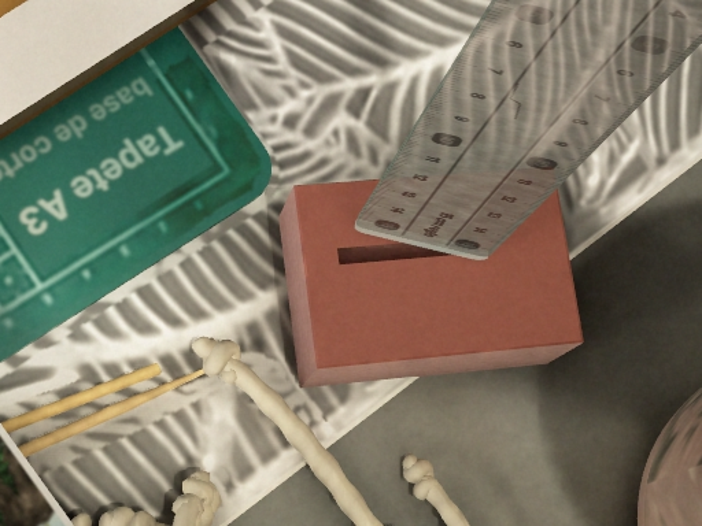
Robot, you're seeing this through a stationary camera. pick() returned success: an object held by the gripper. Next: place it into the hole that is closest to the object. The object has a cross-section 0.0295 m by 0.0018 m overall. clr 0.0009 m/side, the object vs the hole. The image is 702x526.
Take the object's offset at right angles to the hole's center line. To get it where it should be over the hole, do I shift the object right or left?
left
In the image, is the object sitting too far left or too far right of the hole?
Right
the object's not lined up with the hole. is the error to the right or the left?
to the right
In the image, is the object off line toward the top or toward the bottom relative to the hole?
Toward the top
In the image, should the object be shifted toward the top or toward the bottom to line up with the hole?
Toward the bottom
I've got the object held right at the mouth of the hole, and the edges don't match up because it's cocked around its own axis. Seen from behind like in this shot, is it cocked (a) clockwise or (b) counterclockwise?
a
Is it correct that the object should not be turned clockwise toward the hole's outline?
Yes
